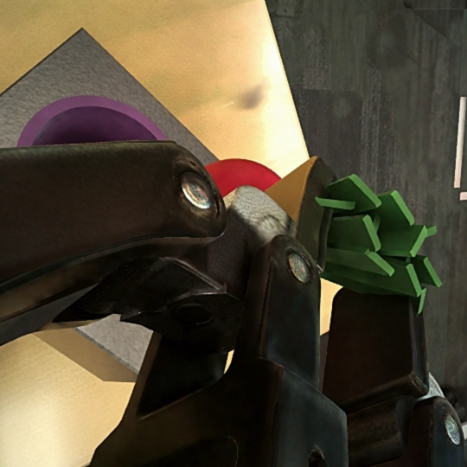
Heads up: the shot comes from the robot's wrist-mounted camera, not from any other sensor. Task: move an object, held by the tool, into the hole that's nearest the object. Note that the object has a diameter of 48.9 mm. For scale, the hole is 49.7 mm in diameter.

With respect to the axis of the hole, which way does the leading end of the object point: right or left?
Right
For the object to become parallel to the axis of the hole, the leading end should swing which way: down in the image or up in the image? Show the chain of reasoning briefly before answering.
Leading end at (238, 233)
50 mm back along its center line: (328, 236)
If it were straight, that would be at (347, 187)
The difference has a component of 50.8 px down in the image
At about 3.91 px/mm, that's 50.8 / 3.91 = 13.0 mm
Its back end leans asin(13.0 / 50) = 15° that way, so its leading end points up in the image
Answer: Down
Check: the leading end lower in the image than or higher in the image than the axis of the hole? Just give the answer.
Lower
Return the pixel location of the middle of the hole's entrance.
(108, 174)
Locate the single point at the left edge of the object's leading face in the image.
(167, 220)
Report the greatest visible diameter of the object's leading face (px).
148 px
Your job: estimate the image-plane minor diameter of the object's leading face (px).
134 px
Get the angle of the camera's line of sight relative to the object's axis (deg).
25°
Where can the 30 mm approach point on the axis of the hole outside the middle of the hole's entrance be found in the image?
(141, 141)
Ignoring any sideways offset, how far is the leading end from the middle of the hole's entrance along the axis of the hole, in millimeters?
26.5 mm
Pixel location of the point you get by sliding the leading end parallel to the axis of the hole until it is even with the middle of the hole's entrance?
(200, 249)
